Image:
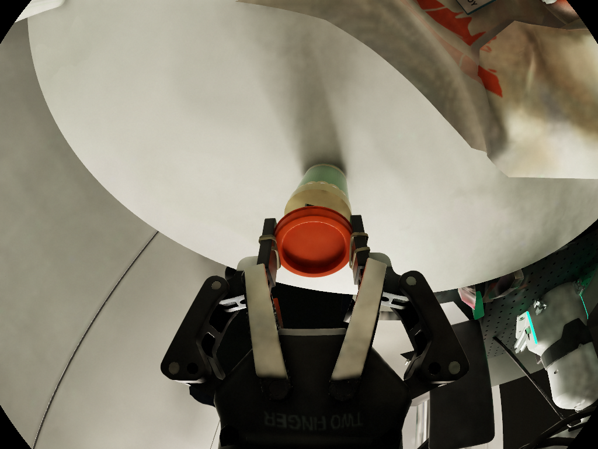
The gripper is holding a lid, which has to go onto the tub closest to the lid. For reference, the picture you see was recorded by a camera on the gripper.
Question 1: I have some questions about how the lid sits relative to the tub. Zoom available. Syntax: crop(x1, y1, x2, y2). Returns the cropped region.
crop(220, 140, 360, 280)
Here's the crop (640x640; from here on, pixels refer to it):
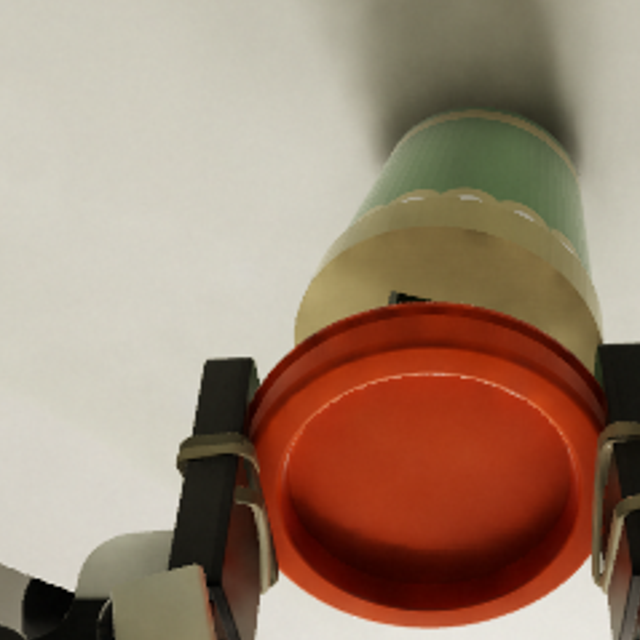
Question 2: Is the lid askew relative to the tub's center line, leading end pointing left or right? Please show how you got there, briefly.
Leading end at (429, 467)
10 mm back along its center line: (429, 514)
If it were straight, that would be at (417, 519)
The difference has a component of 10.4 px right
At about 7.75 px/mm, that's 10.4 / 7.75 = 1.3 mm
Its rear end leans asin(1.3 / 10) = 7° that way, so its leading end points left
Answer: Left
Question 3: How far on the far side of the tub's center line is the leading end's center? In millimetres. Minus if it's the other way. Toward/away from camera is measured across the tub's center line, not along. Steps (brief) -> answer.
Leading end at (429, 467), tub at (446, 360)
Gap along the axis ≈ 19.8 mm
Pushed straight on, it lands at (448, 377)
Its miss has a component of 15.5 px away from the camera
Scale that way ≈ 5.22 px/mm
Offset = 15.5 / 5.22 = 3.0 mm
Answer: 3.0
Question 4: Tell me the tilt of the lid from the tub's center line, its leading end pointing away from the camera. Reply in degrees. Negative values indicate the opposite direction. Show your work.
Leading end at (429, 467)
10 mm back along its center line: (429, 514)
If it were straight, that would be at (417, 519)
The difference has a component of 6.7 px toward the camera
At about 5.28 px/mm, that's 6.7 / 5.28 = 1.3 mm
Its rear end leans asin(1.3 / 10) = 7° that way, so its leading end points away from the camera
Answer: 7
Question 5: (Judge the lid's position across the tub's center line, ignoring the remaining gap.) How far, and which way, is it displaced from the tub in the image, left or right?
0.7 mm right
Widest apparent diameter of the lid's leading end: 379 px
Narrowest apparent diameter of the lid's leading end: 301 px
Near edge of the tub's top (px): (474, 229)
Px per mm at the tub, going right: 6.8
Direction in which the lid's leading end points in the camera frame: [0.04, -0.55, 0.83]
